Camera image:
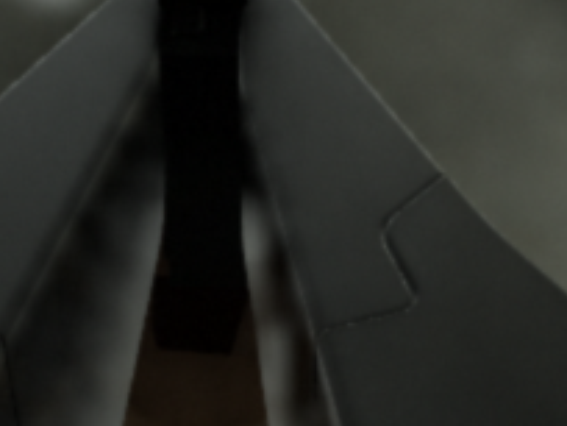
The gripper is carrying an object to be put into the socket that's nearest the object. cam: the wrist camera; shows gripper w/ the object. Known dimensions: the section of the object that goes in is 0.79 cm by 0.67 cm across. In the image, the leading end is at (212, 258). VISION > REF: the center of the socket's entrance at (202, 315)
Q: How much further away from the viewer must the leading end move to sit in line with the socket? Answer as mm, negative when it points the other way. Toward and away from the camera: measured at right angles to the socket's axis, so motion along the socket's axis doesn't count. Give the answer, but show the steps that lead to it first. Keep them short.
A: Leading end at (212, 258), socket at (202, 315)
Gap along the axis ≈ 6.5 mm
Pushed straight in, it lands at (201, 299)
Its miss has a component of 15.3 px away from the viewer
Scale that way ≈ 9.22 px/mm
Offset = 15.3 / 9.22 = 1.7 mm
Final answer: -1.7

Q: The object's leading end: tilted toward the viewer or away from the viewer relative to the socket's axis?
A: toward

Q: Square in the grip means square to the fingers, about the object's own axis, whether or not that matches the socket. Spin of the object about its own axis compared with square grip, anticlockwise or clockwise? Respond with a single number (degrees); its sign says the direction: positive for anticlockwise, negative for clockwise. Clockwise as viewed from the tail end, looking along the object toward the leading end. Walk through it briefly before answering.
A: Across its leading end, its midline runs from (172, 258) to (251, 258)
Square in the fingers, that would run from (172, 258) to (251, 258)
So it's rolled about 0°
Final answer: 0

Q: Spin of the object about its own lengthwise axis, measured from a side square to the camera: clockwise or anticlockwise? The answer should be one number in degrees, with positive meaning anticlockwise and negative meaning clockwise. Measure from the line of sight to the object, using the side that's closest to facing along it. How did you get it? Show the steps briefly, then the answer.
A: Across its leading end, its midline runs from (172, 258) to (251, 258)
Square to the camera, that would run from (172, 260) to (251, 256)
So it's rolled about 4° clockwise
Final answer: -4

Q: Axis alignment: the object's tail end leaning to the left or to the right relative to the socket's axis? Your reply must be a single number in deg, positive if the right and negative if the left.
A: -11

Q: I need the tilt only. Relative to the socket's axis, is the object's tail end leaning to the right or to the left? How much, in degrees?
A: left, 11 degrees
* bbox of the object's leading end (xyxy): [170, 229, 252, 288]
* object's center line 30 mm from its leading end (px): (201, 6)
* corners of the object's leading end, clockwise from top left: (174, 229), (252, 229), (250, 288), (170, 288)
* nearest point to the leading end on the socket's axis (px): (213, 275)
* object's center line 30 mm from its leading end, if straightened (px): (271, 32)
